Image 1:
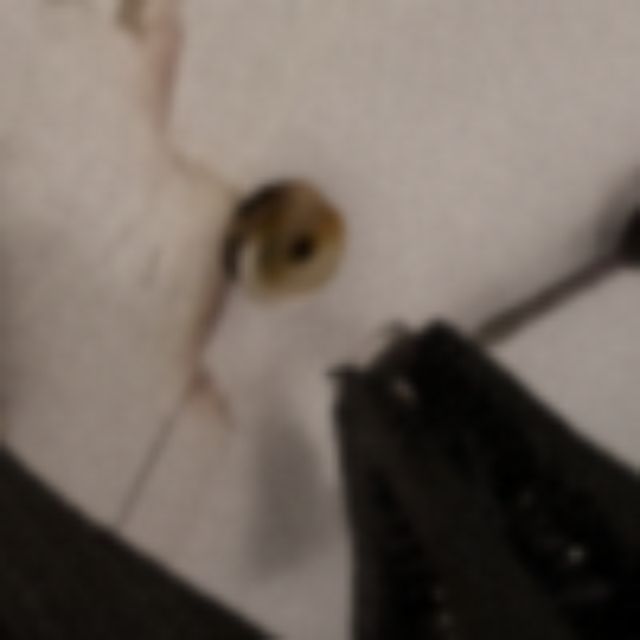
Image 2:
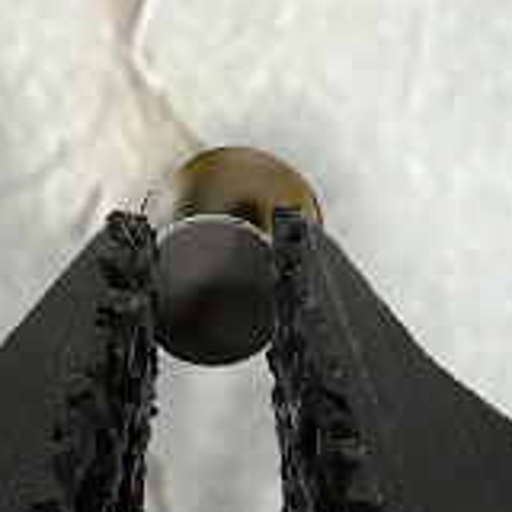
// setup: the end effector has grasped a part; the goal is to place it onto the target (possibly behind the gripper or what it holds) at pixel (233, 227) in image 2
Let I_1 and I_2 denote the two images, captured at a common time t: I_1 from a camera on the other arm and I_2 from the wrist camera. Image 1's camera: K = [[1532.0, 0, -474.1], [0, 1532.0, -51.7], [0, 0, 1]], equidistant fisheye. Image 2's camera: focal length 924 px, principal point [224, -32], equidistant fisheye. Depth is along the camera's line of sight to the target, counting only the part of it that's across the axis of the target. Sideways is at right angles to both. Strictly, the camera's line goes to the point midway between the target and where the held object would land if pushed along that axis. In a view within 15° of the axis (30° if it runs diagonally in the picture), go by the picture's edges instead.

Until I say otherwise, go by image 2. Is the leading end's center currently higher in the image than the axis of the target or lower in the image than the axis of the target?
lower

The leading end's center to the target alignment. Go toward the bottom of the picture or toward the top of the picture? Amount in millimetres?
up, 8.5 mm

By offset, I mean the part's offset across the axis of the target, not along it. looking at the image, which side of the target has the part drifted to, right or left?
right

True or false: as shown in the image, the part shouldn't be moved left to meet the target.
False

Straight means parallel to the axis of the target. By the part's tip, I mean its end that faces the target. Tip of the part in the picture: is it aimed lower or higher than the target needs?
higher

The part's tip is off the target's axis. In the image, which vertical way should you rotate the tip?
Down

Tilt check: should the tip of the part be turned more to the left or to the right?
right

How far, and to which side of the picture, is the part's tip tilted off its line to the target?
13.0° to the left

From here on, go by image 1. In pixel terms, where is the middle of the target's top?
[294, 256]

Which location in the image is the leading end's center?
[372, 357]

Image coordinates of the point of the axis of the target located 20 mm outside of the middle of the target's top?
[343, 312]

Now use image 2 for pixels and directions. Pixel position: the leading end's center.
[213, 286]

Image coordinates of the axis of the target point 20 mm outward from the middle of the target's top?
[196, 216]

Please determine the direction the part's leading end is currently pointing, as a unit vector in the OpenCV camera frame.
[0.00, 0.09, 1.00]

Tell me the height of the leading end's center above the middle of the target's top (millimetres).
25.0 mm

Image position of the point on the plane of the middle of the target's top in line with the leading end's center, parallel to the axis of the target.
[256, 286]

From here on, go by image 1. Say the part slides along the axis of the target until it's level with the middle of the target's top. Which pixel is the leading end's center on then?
[311, 285]

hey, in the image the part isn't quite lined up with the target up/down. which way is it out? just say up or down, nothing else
down

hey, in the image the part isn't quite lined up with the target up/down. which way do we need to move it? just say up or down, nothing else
up
